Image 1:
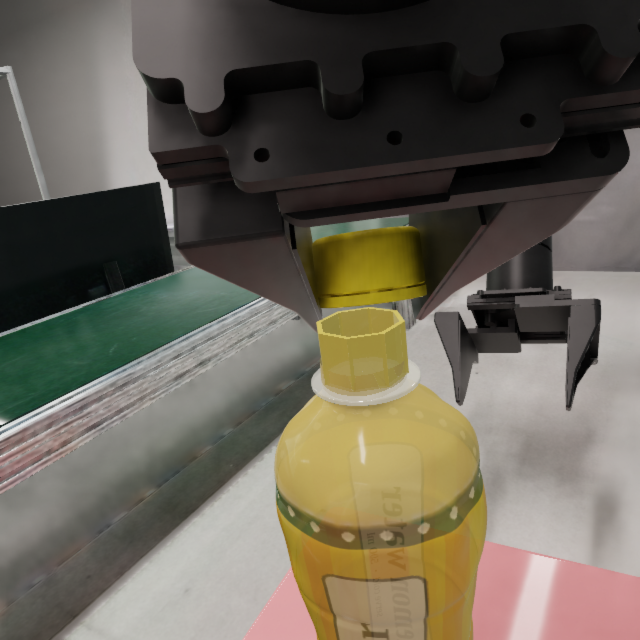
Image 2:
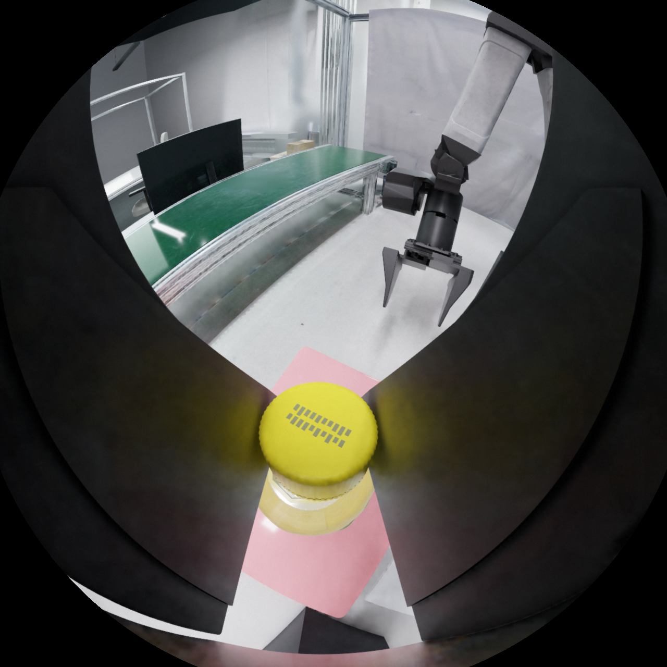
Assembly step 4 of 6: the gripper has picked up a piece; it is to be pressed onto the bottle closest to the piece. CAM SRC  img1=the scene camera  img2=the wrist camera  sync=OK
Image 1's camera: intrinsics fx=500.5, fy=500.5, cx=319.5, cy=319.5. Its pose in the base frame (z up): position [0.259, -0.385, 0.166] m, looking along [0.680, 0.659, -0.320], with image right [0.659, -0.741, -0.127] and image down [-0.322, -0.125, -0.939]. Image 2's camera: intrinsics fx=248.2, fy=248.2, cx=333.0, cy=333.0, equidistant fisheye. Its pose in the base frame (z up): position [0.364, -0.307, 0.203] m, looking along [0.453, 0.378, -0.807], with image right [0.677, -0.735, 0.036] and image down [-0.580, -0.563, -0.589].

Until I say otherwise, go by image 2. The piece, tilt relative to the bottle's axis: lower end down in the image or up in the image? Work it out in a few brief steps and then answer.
Lower end at (319, 454)
10 mm back along its center line: (318, 441)
If it were straight, that would be at (318, 449)
The difference has a component of 7.9 px up in the image
At about 3.37 px/mm, that's 7.9 / 3.37 = 2.3 mm
Its tail end leans asin(2.3 / 10) = 13° that way, so its lower end points down in the image
Final answer: down
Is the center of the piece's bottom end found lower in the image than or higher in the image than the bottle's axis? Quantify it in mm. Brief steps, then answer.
Lower end at (319, 454), bottle at (304, 467)
Gap along the axis ≈ 4.5 mm
Pushed straight on, it lands at (319, 456)
Its miss has a component of 11.8 px up in the image
Scale that way ≈ 2.86 px/mm
Offset = 11.8 / 2.86 = 4.1 mm
Final answer: higher, 4.1 mm
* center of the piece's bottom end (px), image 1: (372, 300)
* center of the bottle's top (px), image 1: (359, 321)
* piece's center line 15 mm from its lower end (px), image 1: (366, 249)
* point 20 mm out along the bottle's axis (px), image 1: (351, 254)
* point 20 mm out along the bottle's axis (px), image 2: (299, 460)
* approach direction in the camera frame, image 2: [-0.04, 0.59, 0.81]
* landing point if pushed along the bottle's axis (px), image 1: (373, 315)
